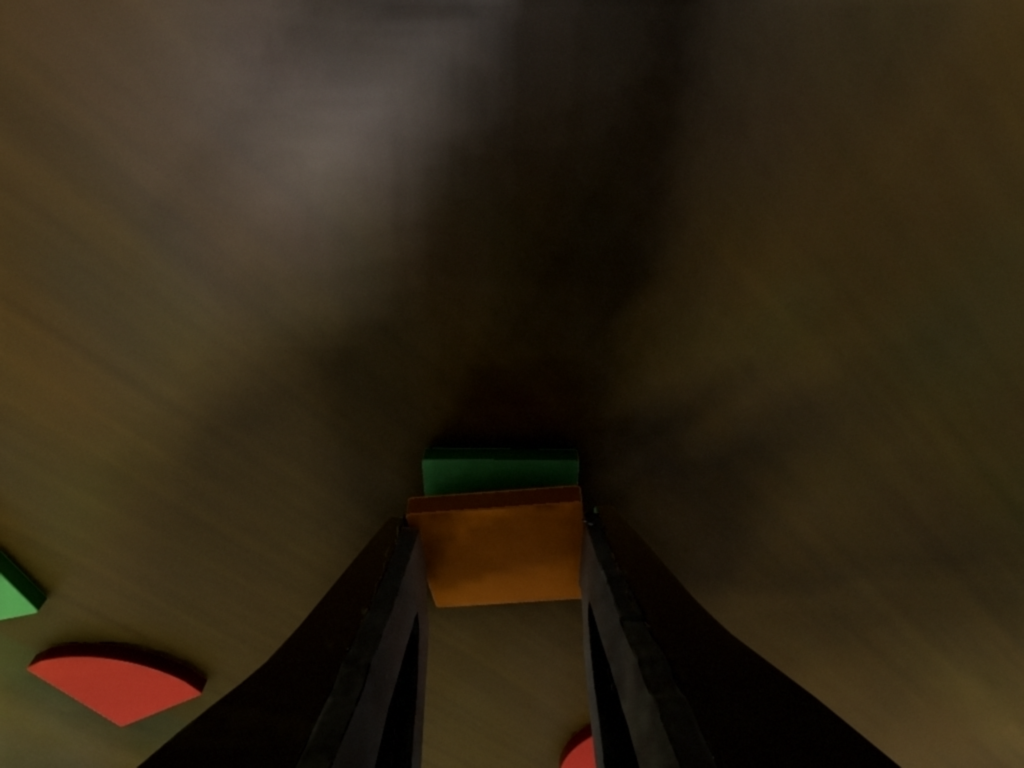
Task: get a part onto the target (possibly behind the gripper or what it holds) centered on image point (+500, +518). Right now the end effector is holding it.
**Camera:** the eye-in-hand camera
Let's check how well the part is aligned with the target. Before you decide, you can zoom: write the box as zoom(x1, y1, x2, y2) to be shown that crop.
zoom(380, 340, 690, 650)
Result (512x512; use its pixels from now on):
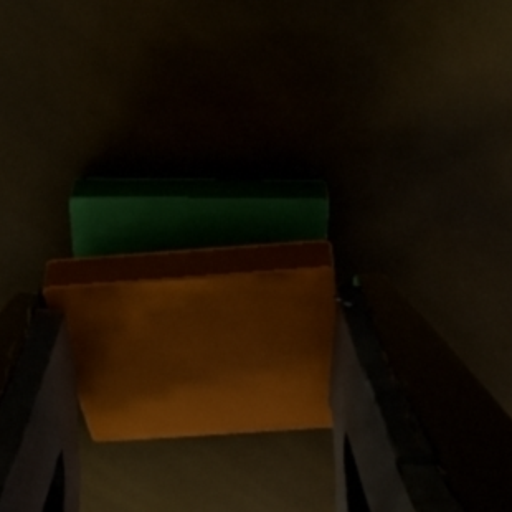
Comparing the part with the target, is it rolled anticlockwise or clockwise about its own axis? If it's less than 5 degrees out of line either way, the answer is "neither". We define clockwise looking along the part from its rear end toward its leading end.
anticlockwise
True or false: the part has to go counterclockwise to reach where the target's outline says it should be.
False.
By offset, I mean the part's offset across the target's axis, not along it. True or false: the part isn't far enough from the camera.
True
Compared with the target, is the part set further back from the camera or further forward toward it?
Further forward
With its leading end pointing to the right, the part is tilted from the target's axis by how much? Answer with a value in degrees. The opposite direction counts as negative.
-1.1
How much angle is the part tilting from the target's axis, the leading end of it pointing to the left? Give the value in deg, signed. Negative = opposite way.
1.1
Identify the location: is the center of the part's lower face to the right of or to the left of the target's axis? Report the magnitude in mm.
0.4 mm right
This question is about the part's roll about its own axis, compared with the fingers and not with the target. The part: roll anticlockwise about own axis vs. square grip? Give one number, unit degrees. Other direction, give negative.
4.9
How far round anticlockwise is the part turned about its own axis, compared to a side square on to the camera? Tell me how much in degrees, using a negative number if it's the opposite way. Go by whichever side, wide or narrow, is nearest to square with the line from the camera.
6.4
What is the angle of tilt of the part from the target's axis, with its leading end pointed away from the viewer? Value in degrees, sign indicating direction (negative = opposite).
-8.3
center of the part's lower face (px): [202, 333]
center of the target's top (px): [199, 294]
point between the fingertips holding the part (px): [201, 336]
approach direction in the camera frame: [0.01, -0.54, 0.84]
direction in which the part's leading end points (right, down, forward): [-0.01, -0.66, 0.75]
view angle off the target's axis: 44.6 degrees
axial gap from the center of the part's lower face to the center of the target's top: 7.8 mm
